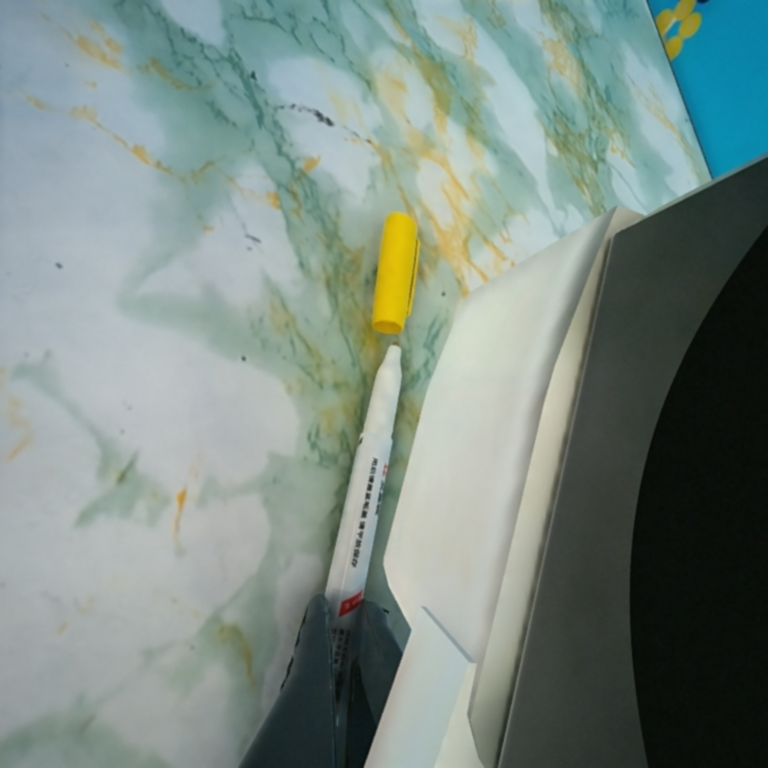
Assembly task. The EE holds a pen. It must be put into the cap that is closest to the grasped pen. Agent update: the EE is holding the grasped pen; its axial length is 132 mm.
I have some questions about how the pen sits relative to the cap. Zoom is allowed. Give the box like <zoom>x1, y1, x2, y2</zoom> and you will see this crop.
<zoom>320, 260, 470, 410</zoom>
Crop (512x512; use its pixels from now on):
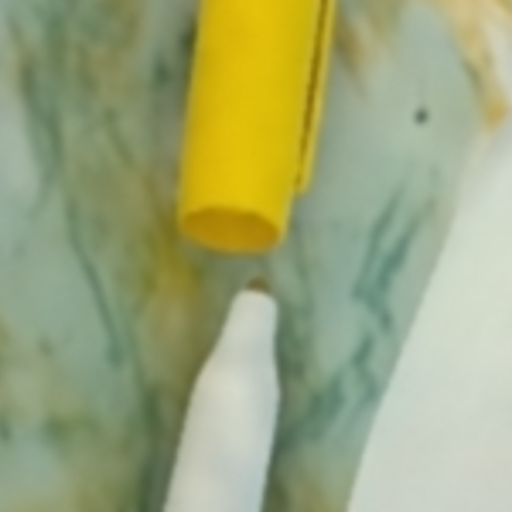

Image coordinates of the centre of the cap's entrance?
(230, 230)

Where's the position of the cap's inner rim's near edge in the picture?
(232, 209)

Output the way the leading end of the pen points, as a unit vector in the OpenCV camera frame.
[0.19, -0.93, 0.32]

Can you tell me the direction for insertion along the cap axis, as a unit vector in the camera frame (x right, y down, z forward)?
[0.12, -0.94, 0.31]

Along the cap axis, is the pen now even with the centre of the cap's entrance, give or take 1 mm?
No

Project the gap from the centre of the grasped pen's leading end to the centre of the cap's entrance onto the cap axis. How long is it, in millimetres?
5 mm

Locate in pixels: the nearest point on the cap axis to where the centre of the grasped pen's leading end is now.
(224, 273)

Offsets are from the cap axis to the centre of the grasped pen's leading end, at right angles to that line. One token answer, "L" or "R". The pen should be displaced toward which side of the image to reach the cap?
L

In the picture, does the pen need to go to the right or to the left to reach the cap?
It needs to go to the left.

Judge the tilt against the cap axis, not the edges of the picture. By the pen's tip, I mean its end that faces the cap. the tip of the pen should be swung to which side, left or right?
left

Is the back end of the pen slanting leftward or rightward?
It slants leftward.

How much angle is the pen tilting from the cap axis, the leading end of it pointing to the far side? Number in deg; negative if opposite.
0

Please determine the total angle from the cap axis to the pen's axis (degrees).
4

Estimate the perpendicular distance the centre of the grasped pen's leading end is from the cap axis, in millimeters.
3
